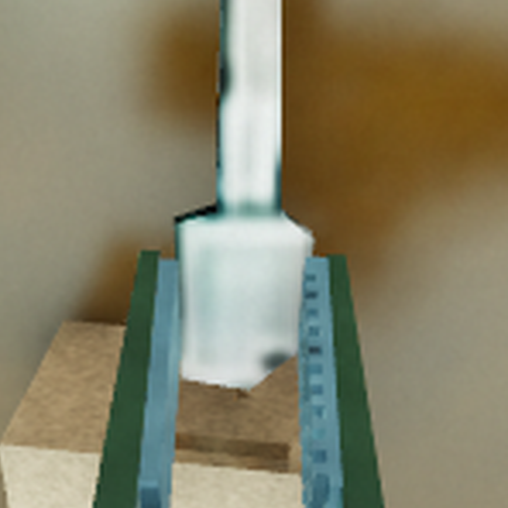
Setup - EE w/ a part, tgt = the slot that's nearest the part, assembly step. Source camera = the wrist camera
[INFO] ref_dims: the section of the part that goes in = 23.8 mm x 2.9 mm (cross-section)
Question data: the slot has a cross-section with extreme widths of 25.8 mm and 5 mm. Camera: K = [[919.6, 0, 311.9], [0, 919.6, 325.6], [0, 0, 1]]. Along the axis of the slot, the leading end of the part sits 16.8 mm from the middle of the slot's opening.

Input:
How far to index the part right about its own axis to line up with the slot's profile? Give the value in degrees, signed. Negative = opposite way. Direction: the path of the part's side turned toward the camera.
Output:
-13.5
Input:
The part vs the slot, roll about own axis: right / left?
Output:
right
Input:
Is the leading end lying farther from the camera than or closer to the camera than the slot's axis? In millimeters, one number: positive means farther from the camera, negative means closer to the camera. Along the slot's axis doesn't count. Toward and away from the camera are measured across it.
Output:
-0.2
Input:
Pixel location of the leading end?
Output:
(239, 385)
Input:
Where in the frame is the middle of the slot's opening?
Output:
(229, 446)
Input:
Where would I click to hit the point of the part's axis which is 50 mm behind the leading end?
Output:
(242, 156)
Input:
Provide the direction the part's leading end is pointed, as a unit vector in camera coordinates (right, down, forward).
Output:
[-0.06, 0.81, 0.59]
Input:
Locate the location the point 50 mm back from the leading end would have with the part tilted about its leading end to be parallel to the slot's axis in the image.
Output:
(243, 156)
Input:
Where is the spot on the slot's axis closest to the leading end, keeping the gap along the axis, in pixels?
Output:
(229, 385)
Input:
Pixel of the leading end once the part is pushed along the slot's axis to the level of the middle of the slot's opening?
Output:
(238, 447)
